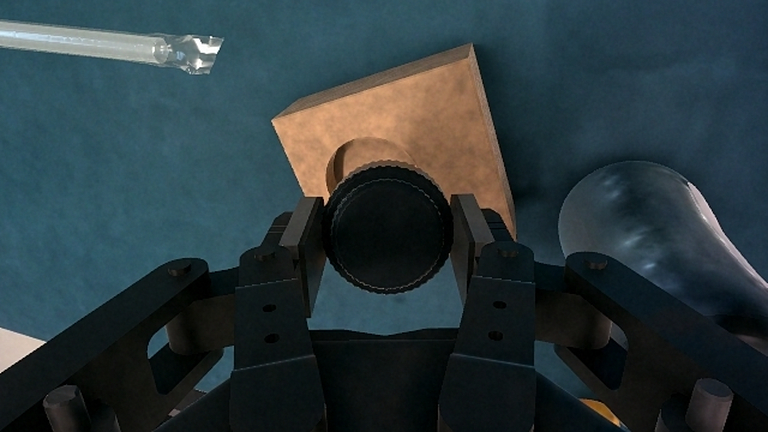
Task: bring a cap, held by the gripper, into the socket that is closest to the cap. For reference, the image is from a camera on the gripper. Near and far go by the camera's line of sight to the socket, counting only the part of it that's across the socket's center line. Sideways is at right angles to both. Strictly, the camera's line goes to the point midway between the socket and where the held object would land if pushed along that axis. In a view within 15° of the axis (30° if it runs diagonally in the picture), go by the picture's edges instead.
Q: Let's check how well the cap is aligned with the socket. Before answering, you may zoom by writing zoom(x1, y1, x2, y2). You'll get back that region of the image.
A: zoom(300, 30, 580, 310)
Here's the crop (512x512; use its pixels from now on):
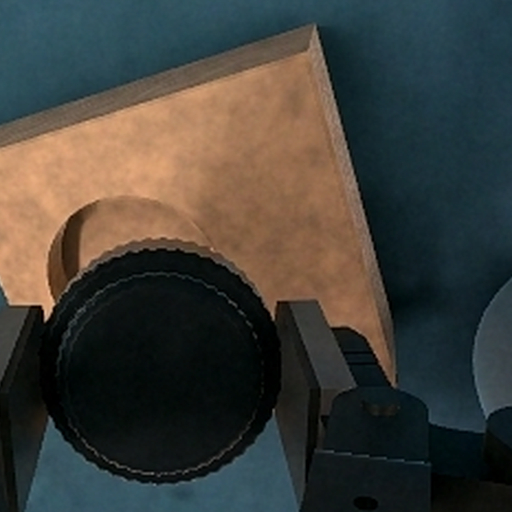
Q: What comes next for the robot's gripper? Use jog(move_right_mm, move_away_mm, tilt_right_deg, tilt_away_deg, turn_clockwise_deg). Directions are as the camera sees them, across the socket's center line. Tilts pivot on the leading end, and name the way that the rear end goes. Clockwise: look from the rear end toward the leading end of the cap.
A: jog(-11.2, 15.3, -4, 18, 0)
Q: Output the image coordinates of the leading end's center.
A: (161, 349)
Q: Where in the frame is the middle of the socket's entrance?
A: (132, 280)
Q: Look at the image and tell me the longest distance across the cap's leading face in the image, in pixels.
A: 227 px
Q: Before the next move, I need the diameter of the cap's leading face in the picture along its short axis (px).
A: 218 px
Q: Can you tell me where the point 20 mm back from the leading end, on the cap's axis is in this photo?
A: (160, 379)
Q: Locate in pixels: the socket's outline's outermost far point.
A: (102, 350)
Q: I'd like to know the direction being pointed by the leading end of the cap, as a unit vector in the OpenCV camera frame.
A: [0.01, -0.24, 0.97]
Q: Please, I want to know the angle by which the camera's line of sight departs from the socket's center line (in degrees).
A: 28 degrees
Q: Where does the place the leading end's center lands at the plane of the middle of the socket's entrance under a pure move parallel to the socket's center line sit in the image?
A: (200, 247)
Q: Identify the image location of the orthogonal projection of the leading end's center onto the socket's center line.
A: (78, 386)
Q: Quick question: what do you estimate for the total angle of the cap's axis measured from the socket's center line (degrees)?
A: 18 degrees
